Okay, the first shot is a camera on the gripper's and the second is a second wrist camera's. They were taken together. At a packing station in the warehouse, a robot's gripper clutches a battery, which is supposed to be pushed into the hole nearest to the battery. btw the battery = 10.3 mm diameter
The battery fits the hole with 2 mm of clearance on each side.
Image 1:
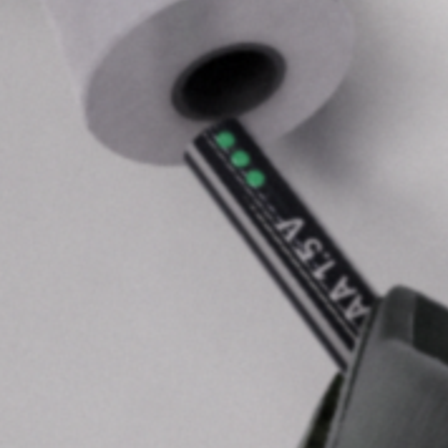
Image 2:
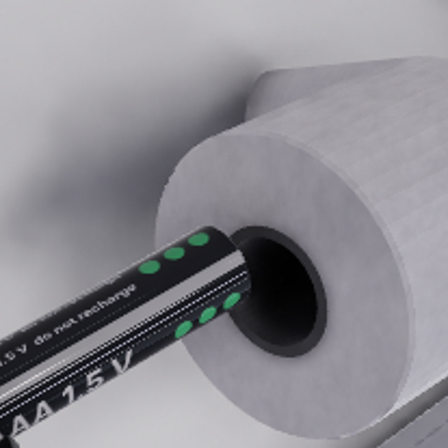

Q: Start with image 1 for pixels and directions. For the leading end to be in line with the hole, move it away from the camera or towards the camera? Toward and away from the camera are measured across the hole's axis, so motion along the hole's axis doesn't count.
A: towards
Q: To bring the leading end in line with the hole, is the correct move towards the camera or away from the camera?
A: towards
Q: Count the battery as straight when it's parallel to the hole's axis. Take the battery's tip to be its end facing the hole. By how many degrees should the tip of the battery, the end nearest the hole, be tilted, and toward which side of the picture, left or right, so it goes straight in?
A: 12° to the right
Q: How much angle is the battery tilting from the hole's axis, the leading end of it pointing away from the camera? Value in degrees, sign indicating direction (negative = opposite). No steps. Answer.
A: -9
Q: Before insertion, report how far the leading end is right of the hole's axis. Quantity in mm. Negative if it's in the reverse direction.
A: -5.5
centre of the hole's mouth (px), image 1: (230, 84)
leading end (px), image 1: (212, 139)
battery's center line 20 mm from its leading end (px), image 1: (294, 246)
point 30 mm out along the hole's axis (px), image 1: (312, 258)
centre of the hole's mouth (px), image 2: (270, 292)
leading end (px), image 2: (226, 261)
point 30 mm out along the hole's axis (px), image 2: (89, 390)
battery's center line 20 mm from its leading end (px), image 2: (87, 341)
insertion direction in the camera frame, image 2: [0.77, -0.41, 0.50]
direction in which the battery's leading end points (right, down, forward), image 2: [0.83, -0.49, 0.26]
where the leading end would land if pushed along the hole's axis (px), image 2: (259, 245)
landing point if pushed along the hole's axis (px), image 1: (199, 108)
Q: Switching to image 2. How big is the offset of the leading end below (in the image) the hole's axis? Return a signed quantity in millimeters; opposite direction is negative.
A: -5.8
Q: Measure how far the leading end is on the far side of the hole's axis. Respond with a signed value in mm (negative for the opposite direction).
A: -2.1
